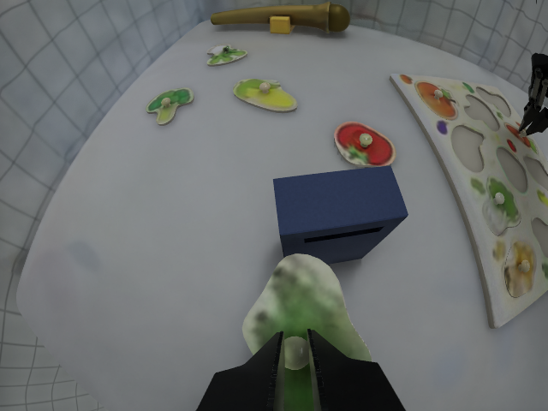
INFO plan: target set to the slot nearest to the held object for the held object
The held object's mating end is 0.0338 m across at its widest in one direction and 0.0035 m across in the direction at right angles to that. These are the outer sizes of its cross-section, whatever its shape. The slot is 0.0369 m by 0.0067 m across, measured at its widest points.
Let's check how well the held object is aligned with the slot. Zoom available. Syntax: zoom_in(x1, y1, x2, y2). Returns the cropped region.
zoom_in(110, 91, 430, 411)
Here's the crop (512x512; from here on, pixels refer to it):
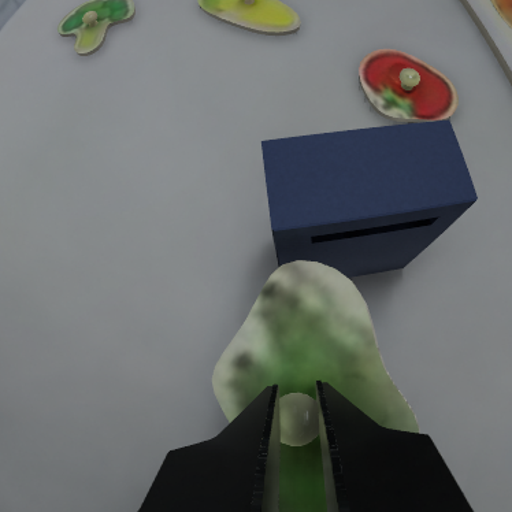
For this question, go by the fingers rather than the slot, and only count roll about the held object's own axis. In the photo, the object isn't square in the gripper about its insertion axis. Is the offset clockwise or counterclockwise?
Counterclockwise
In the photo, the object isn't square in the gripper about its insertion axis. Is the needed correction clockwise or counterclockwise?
Clockwise
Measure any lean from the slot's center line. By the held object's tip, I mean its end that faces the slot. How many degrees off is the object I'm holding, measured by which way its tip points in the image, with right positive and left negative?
-1.9°
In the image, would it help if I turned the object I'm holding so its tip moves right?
Yes
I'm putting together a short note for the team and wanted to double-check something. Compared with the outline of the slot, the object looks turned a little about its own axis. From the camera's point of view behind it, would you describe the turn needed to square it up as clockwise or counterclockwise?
Clockwise
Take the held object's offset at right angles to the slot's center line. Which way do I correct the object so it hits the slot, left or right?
right
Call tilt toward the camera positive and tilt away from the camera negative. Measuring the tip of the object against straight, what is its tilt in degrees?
-12.2°
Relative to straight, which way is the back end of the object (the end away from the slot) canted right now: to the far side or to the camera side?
Camera side
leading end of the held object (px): (292, 264)
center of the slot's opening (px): (375, 230)
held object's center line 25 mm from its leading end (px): (305, 357)
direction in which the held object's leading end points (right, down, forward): [-0.09, -0.78, 0.62]
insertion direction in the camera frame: [-0.10, -0.89, 0.44]
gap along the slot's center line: 6 mm
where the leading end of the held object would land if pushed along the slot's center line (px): (289, 241)
